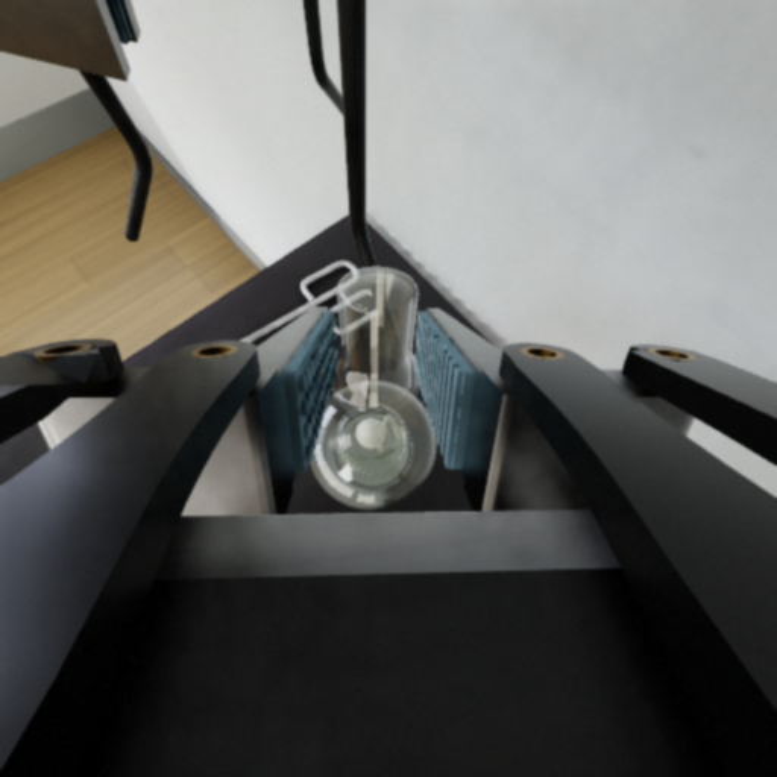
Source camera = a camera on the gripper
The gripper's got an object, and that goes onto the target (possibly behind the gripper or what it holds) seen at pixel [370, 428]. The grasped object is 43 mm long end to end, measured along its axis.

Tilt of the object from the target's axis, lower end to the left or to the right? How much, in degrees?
0°
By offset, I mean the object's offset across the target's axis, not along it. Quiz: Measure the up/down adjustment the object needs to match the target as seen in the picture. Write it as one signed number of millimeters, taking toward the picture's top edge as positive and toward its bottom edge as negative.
-9.8 mm
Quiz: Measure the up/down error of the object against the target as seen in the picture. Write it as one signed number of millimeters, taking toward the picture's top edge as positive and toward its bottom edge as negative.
+9.8 mm
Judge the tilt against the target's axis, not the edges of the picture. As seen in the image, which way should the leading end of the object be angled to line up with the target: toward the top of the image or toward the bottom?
top
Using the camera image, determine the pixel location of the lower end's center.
[376, 379]
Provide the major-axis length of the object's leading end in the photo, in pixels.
90
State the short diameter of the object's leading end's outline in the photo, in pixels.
65
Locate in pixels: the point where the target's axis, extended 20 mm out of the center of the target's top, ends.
[369, 421]
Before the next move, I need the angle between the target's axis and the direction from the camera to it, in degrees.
10
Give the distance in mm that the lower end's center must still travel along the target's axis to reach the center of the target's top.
Unclear when looking along the axis: roughly 44 to 63 mm. A side view would help.
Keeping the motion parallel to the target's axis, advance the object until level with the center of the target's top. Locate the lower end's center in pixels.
[376, 410]
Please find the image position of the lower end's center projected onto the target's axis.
[367, 403]
